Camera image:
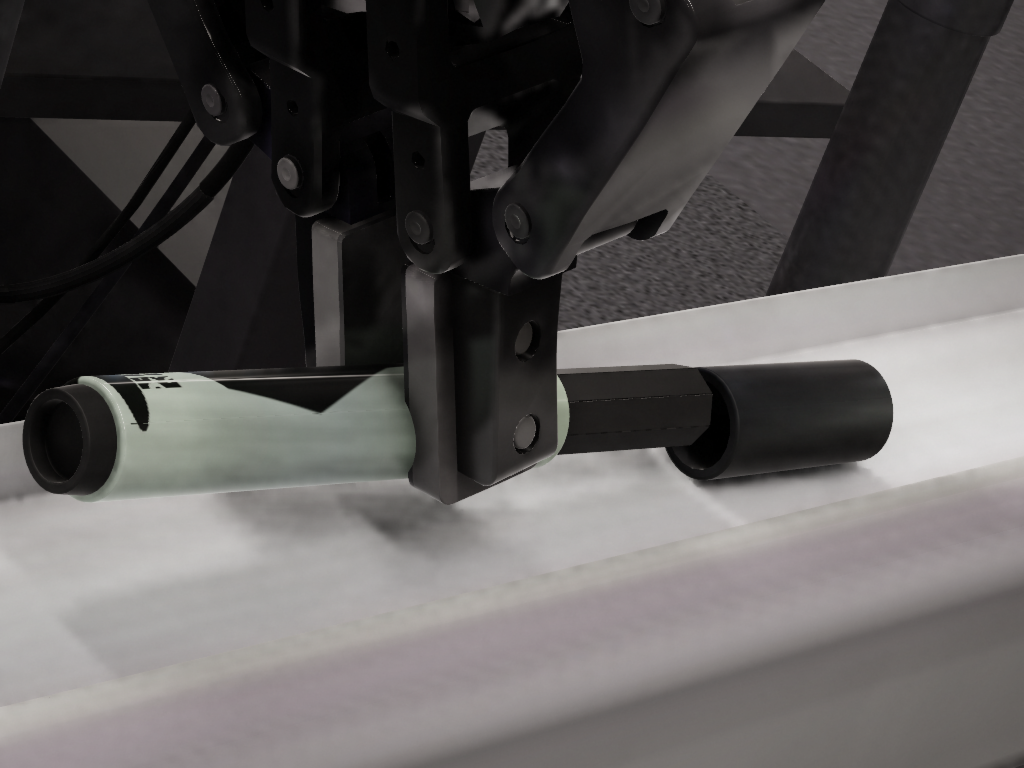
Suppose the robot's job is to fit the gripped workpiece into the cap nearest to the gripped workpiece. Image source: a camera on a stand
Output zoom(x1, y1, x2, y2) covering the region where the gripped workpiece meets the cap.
zoom(520, 270, 880, 630)
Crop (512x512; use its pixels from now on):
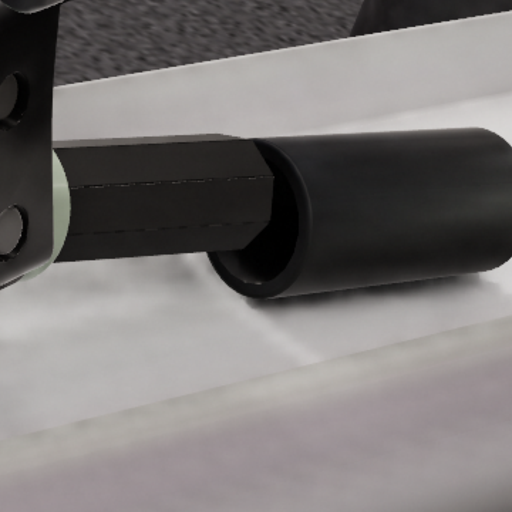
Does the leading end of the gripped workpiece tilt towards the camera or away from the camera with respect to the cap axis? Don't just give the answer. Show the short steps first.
If it were straight, the gripped workpiece would be seen about 46° from end-on
It's seen about 40° from end-on
Its tail end leans 46 - 40 = 6° towards the camera, so its leading end points away from the camera
Final answer: away
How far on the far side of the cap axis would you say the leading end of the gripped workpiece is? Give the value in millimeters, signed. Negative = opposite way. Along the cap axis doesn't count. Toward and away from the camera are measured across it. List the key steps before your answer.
Leading end at [229, 191], cap at [252, 218]
Gap along the axis ≈ 5.3 mm
Pushed straight in, it lands at [262, 188]
Its miss has a component of 12.3 px towards the camera
Scale that way ≈ 5.98 px/mm
Offset = 12.3 / 5.98 = 2.1 mm
Final answer: -2.1
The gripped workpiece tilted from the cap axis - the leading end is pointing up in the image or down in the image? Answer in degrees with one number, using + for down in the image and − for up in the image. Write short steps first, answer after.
Leading end at [229, 191]
20 mm back along its center line: [114, 197]
If it were straight, that would be at [102, 201]
The difference has a component of 2.5 px up in the image
At about 8.86 px/mm, that's 2.5 / 8.86 = 0.3 mm
Its tail end leans asin(0.3 / 20) = 1° that way, so its leading end points down in the image
Final answer: +1
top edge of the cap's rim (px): [247, 153]
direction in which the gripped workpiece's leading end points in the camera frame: [0.68, -0.03, 0.73]
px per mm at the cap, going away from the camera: 6.0
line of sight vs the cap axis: 46°
